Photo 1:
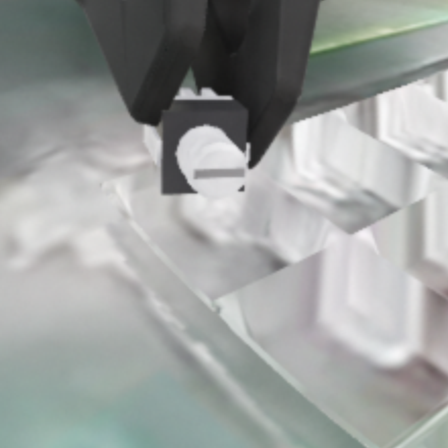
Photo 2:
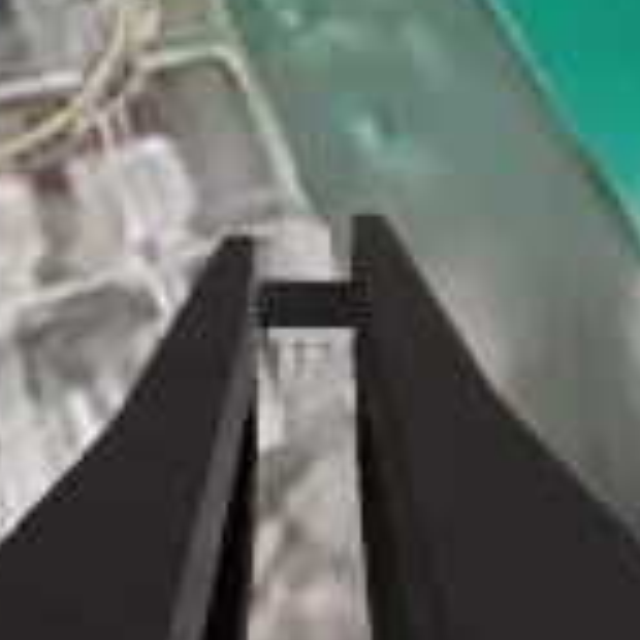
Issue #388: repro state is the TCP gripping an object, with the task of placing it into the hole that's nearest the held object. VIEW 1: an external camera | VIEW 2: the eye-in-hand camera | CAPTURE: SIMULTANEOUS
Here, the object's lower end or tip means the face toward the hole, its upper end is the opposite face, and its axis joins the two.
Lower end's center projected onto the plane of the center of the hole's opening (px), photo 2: (284, 332)
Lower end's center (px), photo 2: (291, 322)
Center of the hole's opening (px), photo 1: (219, 213)
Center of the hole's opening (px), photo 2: (265, 312)
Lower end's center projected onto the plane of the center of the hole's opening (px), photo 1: (198, 205)
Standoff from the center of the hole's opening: 2.7 mm
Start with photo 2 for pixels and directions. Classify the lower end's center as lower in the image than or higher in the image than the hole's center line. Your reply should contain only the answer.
Lower
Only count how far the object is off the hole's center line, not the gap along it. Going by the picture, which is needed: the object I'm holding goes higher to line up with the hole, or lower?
higher
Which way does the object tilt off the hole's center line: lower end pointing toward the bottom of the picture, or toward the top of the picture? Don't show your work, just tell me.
Up
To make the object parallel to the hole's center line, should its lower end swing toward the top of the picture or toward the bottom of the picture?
Down
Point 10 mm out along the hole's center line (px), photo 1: (221, 137)
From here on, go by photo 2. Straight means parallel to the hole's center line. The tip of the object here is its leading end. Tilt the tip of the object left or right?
Left
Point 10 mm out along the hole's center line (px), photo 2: (291, 274)
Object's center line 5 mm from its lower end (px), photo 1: (199, 144)
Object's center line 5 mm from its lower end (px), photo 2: (302, 313)
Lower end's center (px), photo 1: (198, 185)
